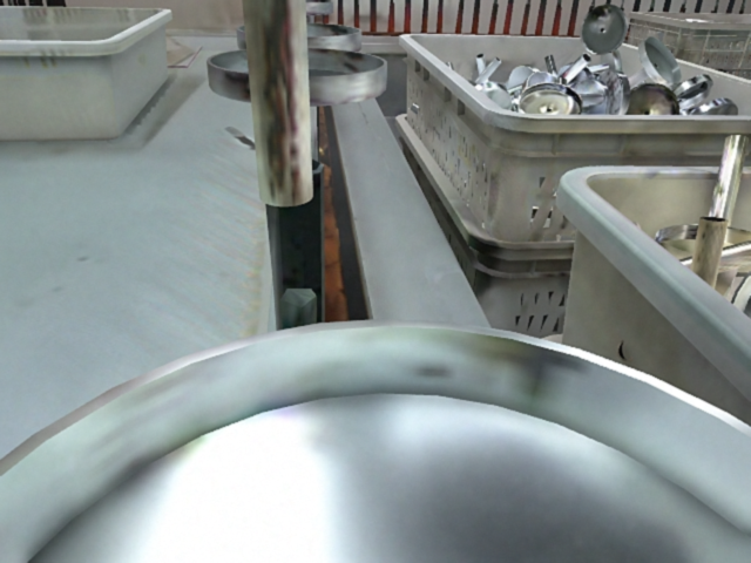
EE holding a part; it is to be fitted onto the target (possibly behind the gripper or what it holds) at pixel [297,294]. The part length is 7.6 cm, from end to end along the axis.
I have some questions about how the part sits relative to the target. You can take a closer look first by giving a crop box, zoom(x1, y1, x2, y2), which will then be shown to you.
zoom(140, 50, 500, 410)
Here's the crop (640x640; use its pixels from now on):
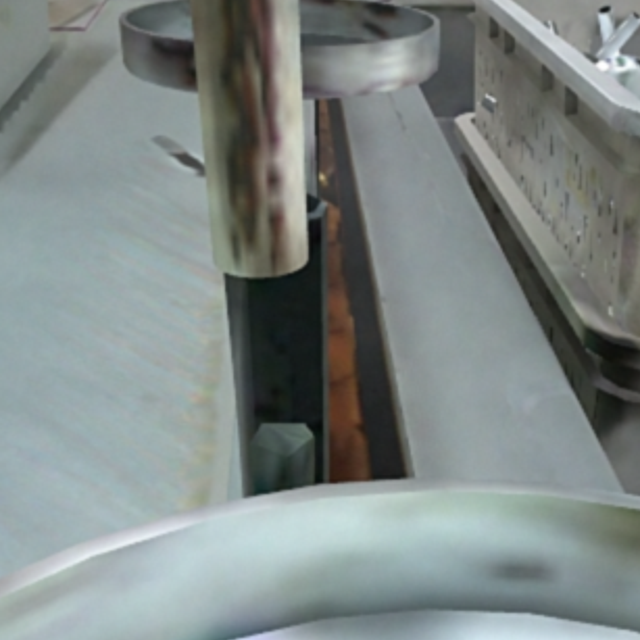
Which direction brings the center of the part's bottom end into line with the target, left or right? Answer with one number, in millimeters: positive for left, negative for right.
-2
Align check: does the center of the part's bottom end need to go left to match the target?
no
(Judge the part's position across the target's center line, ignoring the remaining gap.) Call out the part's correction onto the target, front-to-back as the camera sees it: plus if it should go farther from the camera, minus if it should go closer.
-8 mm
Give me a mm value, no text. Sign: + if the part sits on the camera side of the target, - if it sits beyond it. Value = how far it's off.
-8
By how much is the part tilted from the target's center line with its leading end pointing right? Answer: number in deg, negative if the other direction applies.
1
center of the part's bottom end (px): (261, 258)
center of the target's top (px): (281, 434)
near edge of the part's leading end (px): (261, 277)
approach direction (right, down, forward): [-0.03, 0.87, 0.49]
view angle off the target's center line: 59°
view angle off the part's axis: 68°
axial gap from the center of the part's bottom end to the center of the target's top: 22 mm
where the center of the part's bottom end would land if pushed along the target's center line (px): (268, 406)
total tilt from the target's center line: 2°
